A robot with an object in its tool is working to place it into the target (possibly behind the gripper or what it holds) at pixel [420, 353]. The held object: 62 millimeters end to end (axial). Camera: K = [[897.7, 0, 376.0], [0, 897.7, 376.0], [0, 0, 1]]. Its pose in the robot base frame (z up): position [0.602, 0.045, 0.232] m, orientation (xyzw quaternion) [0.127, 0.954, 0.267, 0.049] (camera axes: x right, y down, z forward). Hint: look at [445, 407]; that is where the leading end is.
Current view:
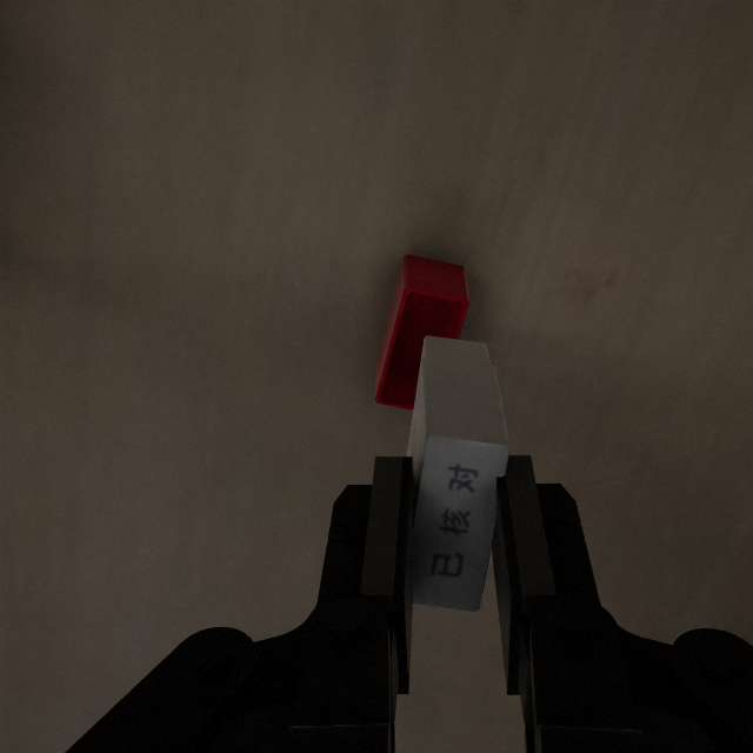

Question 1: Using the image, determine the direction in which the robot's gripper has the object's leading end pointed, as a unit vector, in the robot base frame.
[0.04, 0.23, -0.97]
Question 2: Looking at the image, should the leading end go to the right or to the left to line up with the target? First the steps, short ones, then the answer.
Leading end at [445, 407], target at [420, 353]
Gap along the axis ≈ 27.7 mm
Pushed straight in, it lands at [441, 350]
Its miss has a component of 20.5 px to the right
Scale that way ≈ 3.72 px/mm
Offset = 20.5 / 3.72 = 5.5 mm
So: left
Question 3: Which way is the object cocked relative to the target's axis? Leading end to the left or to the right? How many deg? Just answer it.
0°
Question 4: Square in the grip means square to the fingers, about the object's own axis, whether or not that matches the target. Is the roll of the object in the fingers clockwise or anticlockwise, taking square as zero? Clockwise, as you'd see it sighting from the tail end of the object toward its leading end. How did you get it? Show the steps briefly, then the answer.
Across its leading end, its midline runs from [414, 402] to [475, 411]
Square in the fingers, that would run from [414, 407] to [476, 406]
So it's rolled about 9° clockwise
So: clockwise
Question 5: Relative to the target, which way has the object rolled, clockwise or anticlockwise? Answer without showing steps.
anticlockwise
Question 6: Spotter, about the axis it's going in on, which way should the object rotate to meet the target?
Clockwise
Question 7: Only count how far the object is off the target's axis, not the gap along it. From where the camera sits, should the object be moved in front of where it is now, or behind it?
behind
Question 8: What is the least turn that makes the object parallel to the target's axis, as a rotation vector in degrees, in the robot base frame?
[-13, 2, 0]
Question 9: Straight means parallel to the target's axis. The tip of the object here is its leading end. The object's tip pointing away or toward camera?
away
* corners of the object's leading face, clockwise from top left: [424, 335], [487, 343], [464, 475], [404, 467]
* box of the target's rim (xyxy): [378, 290, 466, 412]
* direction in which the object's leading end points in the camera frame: [0.05, -0.31, 0.95]
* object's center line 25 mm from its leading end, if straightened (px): [449, 470]
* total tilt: 13°
